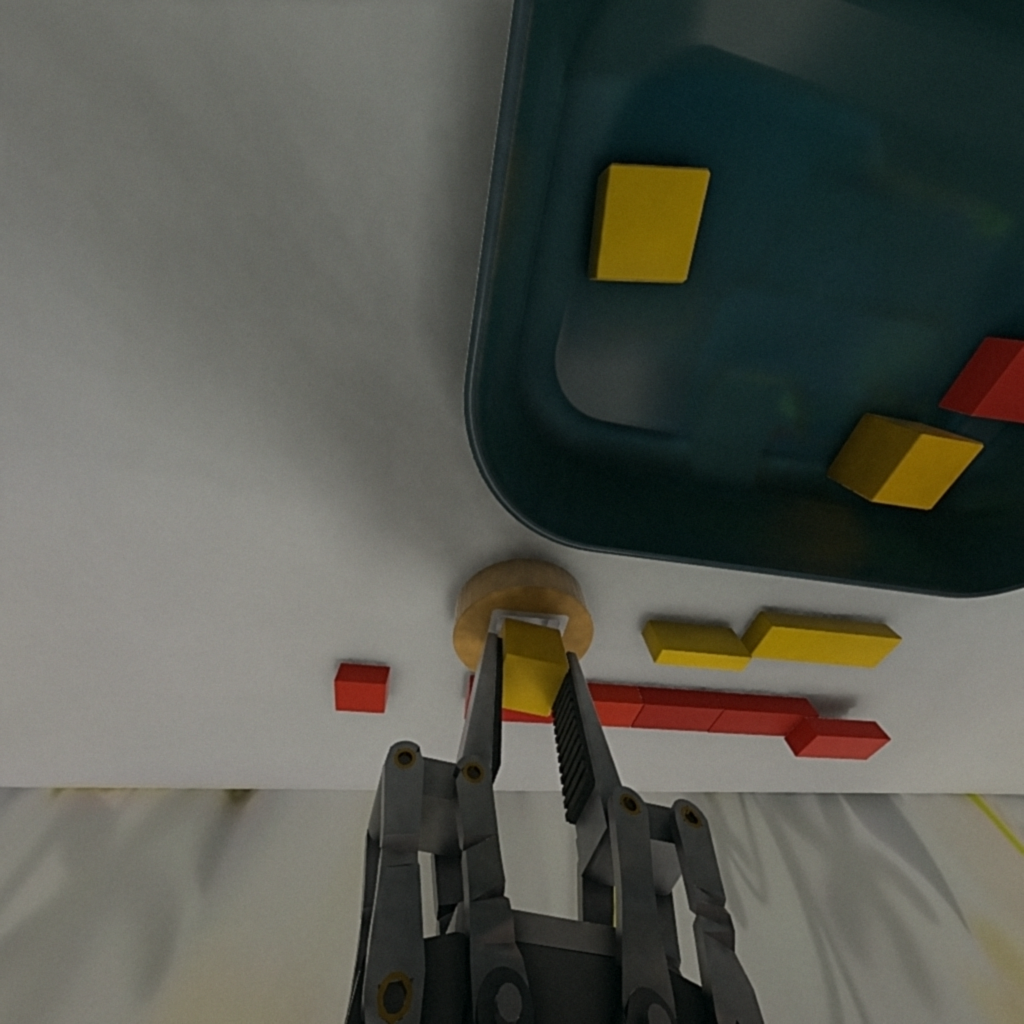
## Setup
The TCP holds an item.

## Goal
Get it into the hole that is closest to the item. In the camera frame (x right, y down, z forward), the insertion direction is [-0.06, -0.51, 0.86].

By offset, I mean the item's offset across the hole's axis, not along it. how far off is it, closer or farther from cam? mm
closer, 2.2 mm
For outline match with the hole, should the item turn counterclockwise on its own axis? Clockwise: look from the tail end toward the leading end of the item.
Yes
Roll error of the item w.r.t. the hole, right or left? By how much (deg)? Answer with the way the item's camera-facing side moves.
Right, 6 deg
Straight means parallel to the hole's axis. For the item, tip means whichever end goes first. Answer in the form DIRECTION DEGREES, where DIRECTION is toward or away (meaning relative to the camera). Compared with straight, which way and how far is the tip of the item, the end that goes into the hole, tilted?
away 12
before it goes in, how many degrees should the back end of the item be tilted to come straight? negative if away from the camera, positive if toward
-12°
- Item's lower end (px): [524, 646]
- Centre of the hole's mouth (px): [523, 640]
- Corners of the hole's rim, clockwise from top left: [498, 614], [561, 620], [546, 662], [488, 658]
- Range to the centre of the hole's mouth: 20.9 cm
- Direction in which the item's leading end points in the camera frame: [-0.03, -0.33, 0.94]
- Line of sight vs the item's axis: 39 deg
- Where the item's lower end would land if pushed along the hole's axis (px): [523, 637]
